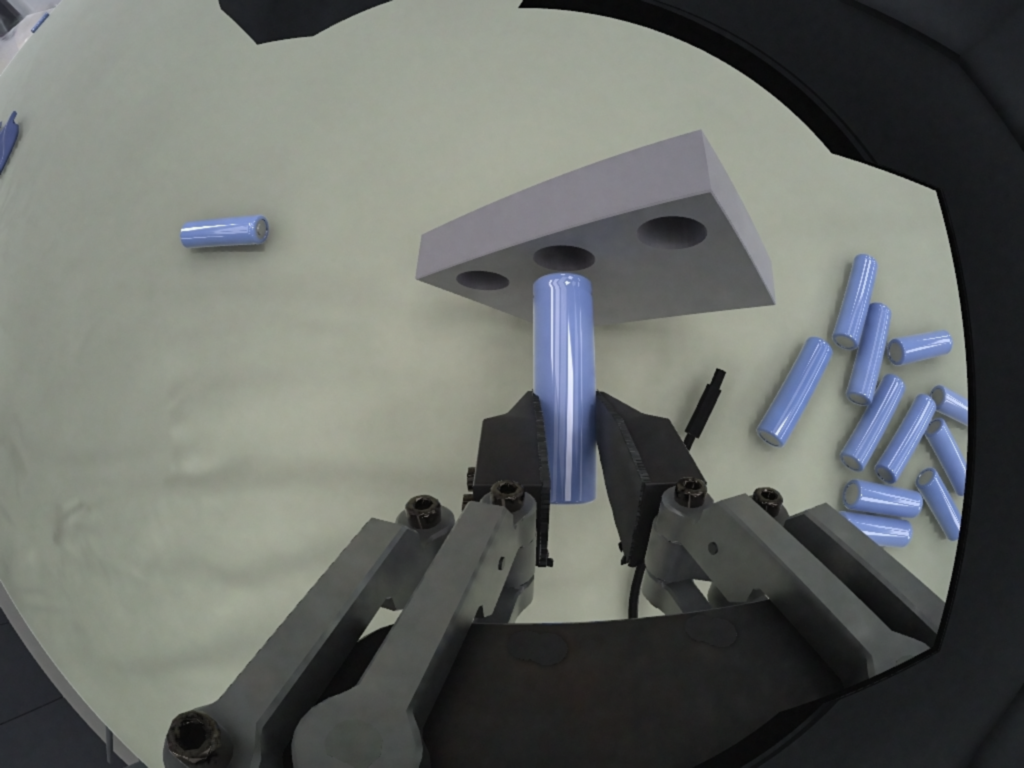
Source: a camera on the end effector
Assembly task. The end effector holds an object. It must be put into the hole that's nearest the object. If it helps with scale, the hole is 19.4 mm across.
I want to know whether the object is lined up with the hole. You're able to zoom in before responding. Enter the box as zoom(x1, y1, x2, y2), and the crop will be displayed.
zoom(350, 130, 720, 500)
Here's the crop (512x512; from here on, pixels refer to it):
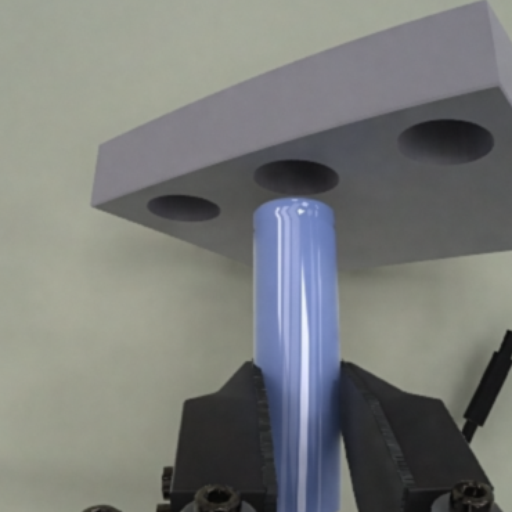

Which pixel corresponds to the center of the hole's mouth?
[296, 178]

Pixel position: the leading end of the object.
[293, 211]

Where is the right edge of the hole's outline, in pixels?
[339, 180]

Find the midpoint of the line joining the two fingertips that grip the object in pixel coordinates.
[293, 371]

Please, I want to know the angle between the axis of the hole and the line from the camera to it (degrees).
66

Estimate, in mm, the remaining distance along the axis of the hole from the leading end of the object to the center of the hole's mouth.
8 mm

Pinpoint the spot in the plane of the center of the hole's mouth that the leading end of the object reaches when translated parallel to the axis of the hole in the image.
[294, 179]

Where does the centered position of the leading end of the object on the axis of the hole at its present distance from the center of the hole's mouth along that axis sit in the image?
[295, 210]

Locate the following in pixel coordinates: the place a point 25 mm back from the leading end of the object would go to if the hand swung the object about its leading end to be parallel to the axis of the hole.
[288, 322]

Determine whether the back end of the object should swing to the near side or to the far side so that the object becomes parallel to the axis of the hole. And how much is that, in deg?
1 deg to the far side

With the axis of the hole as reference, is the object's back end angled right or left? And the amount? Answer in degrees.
4 deg right
